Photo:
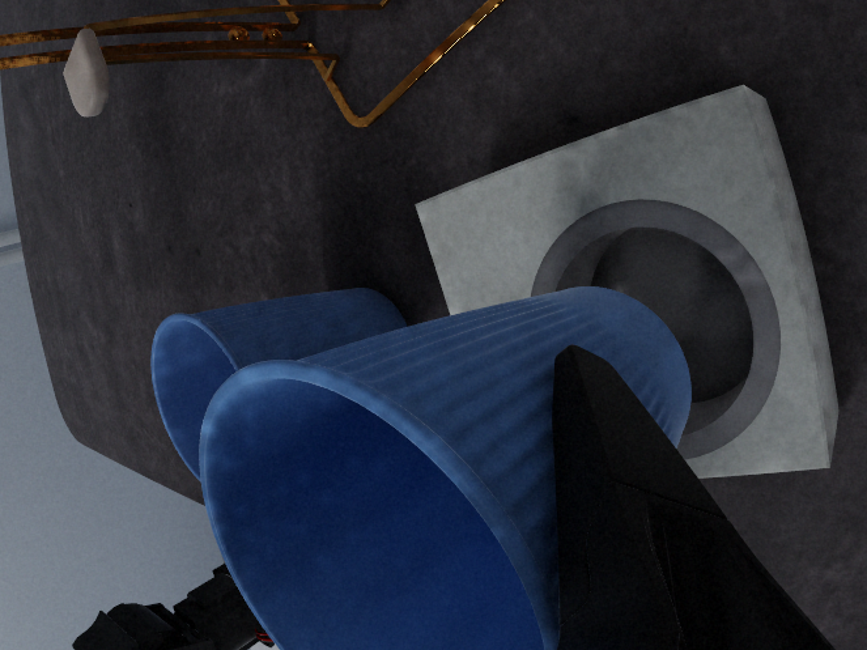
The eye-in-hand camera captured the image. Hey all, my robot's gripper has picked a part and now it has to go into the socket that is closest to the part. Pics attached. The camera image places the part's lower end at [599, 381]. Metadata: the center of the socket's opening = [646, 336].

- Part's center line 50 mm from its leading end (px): [515, 453]
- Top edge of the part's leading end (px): [607, 287]
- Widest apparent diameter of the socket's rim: 217 px
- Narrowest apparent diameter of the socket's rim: 195 px
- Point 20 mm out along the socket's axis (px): [624, 354]
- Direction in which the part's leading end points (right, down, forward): [0.60, -0.33, 0.72]
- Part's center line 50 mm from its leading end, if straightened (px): [515, 448]
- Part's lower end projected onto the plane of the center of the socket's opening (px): [619, 364]
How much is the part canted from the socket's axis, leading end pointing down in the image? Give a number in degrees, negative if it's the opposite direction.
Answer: -2
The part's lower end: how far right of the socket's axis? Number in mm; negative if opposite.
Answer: -8
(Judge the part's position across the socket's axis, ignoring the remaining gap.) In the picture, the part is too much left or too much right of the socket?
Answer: Too much left
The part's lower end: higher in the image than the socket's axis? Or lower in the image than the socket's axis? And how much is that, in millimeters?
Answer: Lower, 11 mm
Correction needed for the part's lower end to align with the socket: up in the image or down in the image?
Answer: Up
